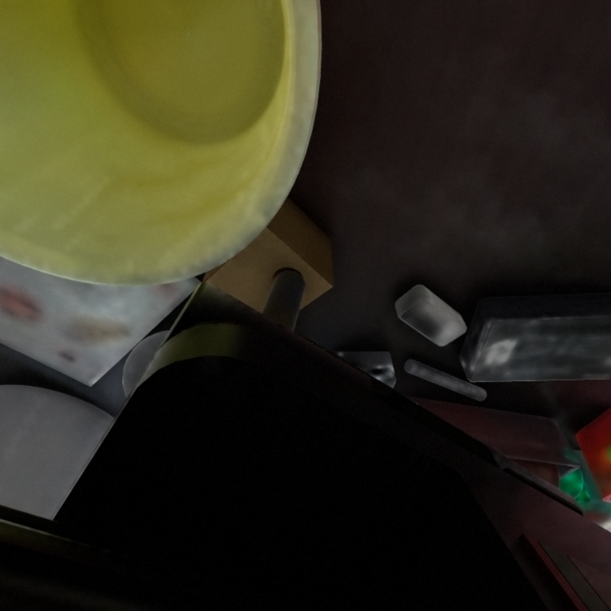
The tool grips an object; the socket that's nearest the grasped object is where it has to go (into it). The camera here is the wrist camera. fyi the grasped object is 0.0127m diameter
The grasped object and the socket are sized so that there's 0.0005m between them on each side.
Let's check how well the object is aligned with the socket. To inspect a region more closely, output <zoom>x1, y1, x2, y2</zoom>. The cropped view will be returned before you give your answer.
<zoom>210, 220, 350, 360</zoom>
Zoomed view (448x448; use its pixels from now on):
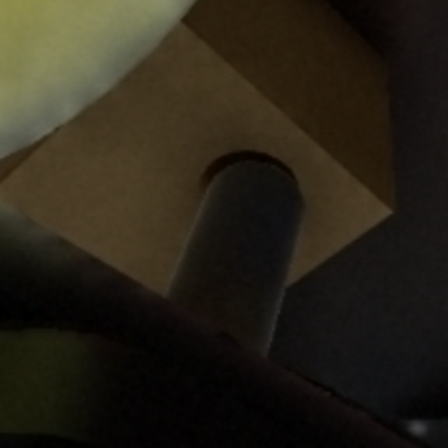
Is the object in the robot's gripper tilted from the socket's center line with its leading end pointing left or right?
Right
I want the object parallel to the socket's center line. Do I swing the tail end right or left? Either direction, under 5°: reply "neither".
Right
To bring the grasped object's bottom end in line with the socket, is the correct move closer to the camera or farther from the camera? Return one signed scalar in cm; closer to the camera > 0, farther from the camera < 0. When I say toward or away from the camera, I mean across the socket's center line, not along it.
-0.4
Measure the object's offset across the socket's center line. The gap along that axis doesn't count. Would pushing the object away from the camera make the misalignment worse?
No
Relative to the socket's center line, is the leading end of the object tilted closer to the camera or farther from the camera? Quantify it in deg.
1° farther
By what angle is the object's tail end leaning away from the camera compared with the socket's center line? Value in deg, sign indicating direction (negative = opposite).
-1
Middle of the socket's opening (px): (249, 193)
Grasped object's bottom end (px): (257, 201)
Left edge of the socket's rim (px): (198, 187)
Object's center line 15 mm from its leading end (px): (232, 274)
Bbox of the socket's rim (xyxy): [198, 151, 299, 232]
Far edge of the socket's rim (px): (245, 232)
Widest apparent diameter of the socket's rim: 102 px
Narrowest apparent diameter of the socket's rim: 81 px
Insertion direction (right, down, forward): [0.02, -0.65, 0.76]
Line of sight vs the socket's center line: 37°
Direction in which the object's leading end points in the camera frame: [0.16, -0.61, 0.77]
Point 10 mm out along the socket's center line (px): (244, 239)
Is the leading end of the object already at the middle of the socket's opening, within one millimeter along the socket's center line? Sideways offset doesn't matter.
No
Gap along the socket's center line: 0.8 cm
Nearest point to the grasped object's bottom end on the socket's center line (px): (245, 227)
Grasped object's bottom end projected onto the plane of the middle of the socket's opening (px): (260, 167)
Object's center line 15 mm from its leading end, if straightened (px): (249, 278)
